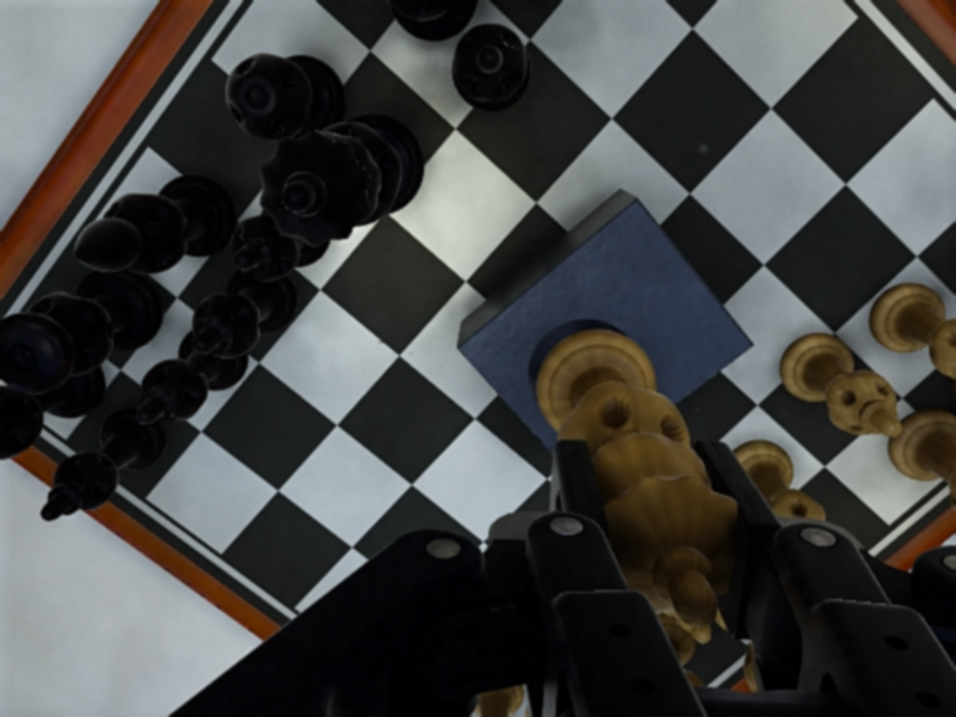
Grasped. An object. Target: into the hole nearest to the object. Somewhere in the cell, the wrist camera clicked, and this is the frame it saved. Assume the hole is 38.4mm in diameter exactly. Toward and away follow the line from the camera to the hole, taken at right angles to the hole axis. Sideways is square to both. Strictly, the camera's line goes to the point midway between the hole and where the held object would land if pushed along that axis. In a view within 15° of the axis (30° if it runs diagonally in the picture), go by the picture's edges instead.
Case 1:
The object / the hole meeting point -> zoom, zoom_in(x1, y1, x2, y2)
zoom_in(350, 200, 790, 640)
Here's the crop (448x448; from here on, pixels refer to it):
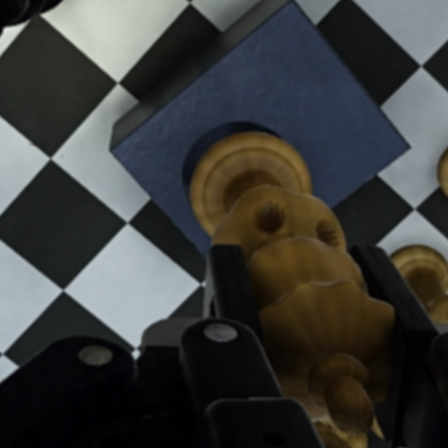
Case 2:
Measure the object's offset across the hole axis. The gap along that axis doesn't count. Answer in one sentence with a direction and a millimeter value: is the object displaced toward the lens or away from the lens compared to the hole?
It is displaced 6.7 mm toward the lens.
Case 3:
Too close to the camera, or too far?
Too close.
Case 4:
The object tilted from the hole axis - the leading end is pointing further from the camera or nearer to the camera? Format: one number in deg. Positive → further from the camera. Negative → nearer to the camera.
+1
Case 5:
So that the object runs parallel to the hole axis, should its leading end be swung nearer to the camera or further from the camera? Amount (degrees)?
Nearer, 1°
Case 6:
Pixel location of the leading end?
(249, 188)
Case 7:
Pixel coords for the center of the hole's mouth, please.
(238, 176)
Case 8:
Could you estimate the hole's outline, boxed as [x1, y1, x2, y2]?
[182, 121, 295, 230]
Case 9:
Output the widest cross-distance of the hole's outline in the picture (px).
115 px
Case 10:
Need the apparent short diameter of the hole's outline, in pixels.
108 px
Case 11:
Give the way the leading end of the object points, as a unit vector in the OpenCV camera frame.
[0.03, -0.26, 0.96]
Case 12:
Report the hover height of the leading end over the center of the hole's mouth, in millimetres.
33.3 mm
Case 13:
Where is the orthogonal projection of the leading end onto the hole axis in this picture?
(250, 211)
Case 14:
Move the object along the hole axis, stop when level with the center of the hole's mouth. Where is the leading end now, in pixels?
(237, 157)
